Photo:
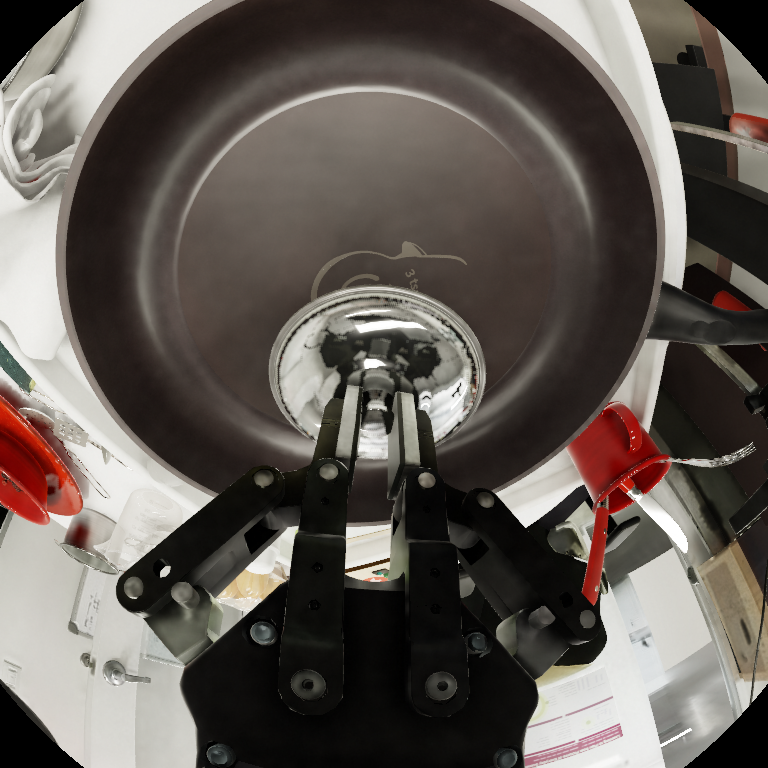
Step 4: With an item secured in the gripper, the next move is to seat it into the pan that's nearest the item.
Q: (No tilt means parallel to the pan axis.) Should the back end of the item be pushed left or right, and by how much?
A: Right, 7°
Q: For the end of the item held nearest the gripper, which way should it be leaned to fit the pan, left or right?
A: right
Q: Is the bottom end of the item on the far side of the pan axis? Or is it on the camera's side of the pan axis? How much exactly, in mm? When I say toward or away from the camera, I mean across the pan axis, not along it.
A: Far side, 13.0 mm
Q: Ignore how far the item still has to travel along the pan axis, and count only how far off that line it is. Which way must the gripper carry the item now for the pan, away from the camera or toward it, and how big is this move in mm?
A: Toward the camera, 13.0 mm.
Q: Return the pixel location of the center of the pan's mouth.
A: (382, 351)
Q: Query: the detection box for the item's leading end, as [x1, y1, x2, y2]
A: [269, 283, 484, 456]
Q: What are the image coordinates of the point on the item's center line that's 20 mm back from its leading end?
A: (374, 419)
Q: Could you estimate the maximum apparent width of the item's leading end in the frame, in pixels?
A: 215 px
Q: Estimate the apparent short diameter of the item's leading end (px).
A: 172 px
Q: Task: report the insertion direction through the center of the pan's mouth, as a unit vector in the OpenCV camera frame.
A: [-0.11, -0.63, 0.77]
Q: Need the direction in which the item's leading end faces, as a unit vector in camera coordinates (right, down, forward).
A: [0.02, -0.62, 0.78]
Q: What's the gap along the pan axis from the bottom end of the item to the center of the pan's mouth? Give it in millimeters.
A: 6.8 mm
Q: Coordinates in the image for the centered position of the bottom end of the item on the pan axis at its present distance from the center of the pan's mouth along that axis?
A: (384, 360)
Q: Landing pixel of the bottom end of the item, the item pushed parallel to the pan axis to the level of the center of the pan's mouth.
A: (375, 377)
